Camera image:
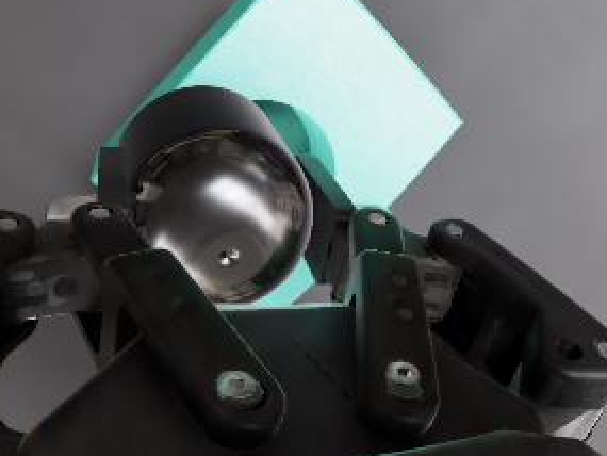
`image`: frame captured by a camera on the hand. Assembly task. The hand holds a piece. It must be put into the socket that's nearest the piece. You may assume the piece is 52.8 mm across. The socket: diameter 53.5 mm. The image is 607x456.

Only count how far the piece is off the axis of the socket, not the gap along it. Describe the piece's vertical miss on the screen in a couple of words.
Too far up
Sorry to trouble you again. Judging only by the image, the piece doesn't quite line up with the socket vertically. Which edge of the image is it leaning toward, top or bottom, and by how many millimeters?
Top, 6 mm
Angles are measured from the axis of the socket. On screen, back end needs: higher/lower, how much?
Higher, 10°
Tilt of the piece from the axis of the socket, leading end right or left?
Left
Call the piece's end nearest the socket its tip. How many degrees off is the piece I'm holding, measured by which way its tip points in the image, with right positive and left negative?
-3°
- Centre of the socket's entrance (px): x=259, y=180
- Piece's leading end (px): x=198, y=165
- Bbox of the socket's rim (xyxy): [179, 99, 335, 255]
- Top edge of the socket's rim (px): x=264, y=99
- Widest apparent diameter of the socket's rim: 160 px
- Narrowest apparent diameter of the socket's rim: 150 px
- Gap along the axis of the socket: 6 mm
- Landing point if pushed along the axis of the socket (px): x=196, y=160
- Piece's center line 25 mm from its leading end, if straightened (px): x=207, y=187
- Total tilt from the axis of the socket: 11°
